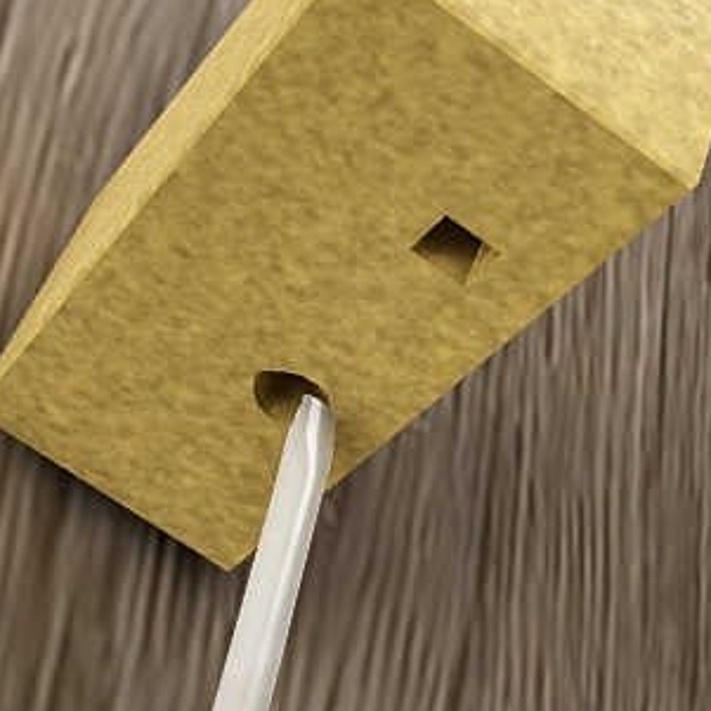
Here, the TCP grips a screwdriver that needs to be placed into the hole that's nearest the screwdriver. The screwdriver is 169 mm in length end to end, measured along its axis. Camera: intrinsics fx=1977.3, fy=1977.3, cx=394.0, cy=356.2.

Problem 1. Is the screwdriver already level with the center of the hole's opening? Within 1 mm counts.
yes
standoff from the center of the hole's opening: 0.8 mm
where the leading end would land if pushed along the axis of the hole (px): (322, 401)
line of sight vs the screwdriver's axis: 42 degrees
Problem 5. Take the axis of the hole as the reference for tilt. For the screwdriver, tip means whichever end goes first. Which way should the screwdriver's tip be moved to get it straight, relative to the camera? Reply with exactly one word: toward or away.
toward
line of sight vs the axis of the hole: 52 degrees
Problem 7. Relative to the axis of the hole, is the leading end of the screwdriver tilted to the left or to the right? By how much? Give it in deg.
6 degrees left
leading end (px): (320, 406)
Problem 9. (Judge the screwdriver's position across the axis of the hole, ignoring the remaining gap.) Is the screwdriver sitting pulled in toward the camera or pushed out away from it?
Pulled in toward the camera, 2.2 mm.
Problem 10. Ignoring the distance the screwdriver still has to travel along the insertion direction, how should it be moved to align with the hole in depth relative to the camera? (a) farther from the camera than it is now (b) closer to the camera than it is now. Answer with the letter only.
a
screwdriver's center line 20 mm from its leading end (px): (287, 531)
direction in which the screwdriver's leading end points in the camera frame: [0.14, -0.62, 0.77]
